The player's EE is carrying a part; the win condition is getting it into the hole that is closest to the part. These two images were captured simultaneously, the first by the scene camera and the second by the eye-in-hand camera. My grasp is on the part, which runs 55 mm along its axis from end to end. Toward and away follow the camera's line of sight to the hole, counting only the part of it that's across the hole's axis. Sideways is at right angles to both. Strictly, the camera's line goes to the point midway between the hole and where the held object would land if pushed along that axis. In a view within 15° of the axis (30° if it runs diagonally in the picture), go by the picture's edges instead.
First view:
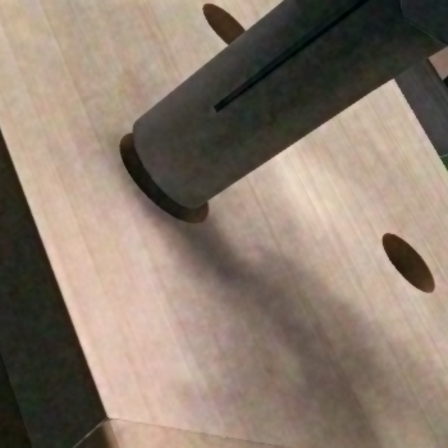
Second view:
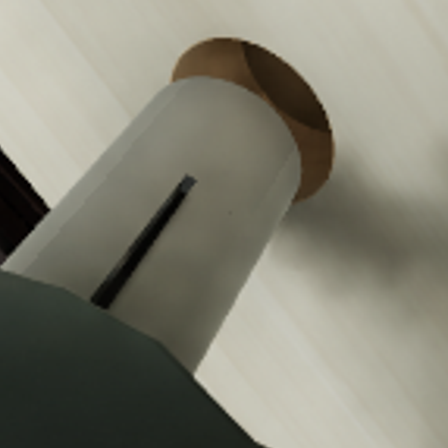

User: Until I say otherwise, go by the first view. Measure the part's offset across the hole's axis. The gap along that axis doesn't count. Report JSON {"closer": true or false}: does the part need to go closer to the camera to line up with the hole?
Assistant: {"closer": false}
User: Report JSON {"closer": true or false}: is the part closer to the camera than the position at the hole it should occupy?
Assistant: {"closer": true}
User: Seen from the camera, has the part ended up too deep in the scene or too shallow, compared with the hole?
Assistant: Too shallow
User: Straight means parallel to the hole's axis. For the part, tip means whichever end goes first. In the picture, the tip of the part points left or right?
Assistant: left
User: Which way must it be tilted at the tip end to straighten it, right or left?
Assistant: right
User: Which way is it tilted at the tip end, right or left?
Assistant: left
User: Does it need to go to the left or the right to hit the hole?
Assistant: right
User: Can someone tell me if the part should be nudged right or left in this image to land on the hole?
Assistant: It should be nudged right.
